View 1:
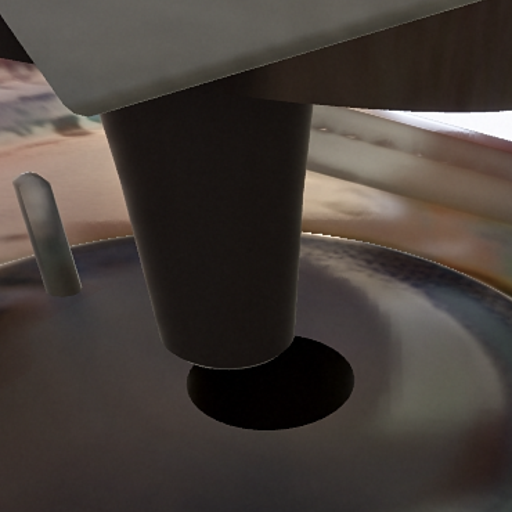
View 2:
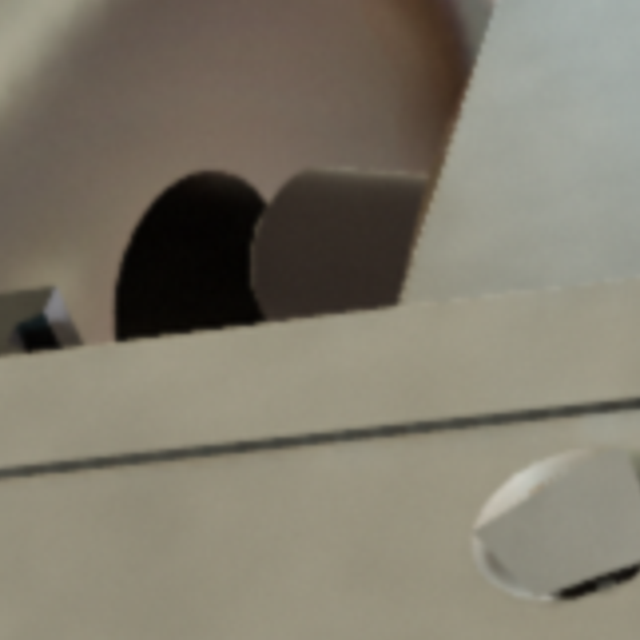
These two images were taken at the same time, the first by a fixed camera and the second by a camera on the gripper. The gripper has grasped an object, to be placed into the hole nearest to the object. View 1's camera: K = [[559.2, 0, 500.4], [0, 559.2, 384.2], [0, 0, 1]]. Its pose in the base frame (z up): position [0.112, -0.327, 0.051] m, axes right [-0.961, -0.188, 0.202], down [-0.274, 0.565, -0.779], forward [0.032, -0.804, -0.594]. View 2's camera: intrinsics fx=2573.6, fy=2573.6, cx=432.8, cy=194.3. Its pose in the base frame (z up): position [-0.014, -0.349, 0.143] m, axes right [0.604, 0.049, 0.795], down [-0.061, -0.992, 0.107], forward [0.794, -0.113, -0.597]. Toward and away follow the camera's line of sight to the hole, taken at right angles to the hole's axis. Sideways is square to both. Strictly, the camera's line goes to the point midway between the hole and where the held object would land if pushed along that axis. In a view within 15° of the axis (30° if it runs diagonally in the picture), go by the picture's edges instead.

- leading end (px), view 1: (230, 337)
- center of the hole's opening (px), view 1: (274, 377)
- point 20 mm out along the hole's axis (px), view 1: (267, 242)
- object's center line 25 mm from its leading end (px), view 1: (212, 121)
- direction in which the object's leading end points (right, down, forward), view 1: [-0.21, 0.78, 0.58]
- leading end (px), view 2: (304, 253)
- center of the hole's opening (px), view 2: (202, 296)
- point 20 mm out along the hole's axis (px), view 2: (390, 329)
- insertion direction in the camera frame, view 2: [-0.80, -0.11, 0.60]
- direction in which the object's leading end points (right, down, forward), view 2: [-0.79, -0.12, 0.60]
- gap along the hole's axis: 8.4 mm
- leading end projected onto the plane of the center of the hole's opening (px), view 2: (228, 241)
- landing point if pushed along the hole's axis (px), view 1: (236, 390)
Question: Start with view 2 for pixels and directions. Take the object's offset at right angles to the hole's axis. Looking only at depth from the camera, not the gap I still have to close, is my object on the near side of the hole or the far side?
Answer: It's on the far side.
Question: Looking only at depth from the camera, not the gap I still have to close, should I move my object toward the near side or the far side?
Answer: Toward the near side.
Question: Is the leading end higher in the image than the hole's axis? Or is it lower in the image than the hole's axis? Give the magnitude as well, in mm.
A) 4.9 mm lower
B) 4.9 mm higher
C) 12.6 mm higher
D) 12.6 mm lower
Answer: B
